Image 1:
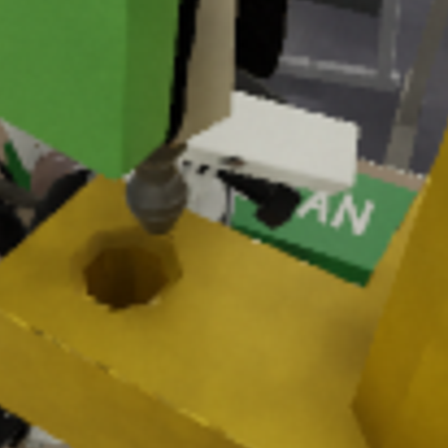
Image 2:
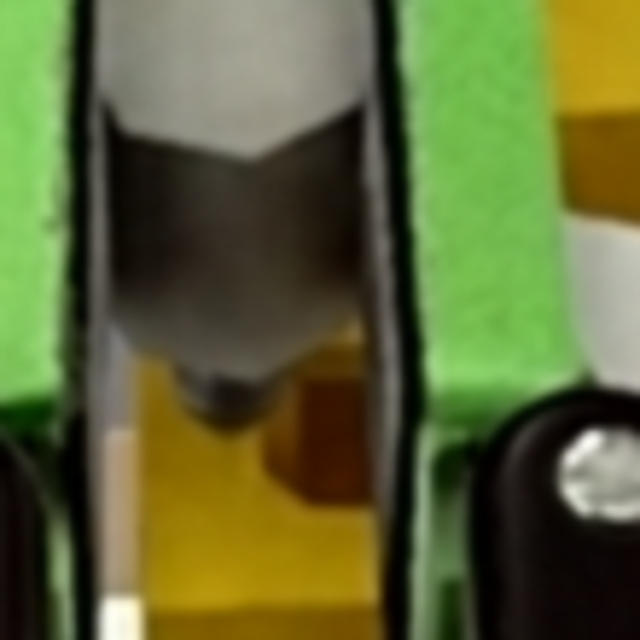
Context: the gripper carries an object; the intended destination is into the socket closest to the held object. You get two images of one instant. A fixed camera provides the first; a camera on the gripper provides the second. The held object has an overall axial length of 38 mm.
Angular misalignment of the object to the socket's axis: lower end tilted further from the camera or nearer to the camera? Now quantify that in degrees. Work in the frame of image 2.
4° further
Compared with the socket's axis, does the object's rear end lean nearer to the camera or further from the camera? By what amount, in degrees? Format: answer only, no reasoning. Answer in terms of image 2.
4° nearer
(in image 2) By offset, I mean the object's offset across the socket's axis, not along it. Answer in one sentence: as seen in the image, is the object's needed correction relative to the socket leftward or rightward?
Its needed correction is rightward.
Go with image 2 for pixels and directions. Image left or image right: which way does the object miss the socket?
Image left
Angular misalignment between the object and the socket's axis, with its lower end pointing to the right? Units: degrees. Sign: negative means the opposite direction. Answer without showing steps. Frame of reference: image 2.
+1
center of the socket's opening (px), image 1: x=125, y=267
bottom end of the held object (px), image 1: x=158, y=225
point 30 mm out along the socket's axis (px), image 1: x=119, y=27
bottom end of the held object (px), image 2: x=230, y=414
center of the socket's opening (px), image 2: x=335, y=427
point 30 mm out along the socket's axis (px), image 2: x=352, y=99
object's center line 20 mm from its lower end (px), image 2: x=228, y=222
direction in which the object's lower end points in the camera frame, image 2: [0.00, 0.70, 0.71]
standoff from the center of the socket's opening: 1.4 mm
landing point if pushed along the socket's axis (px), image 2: x=230, y=427
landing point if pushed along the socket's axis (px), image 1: x=158, y=233
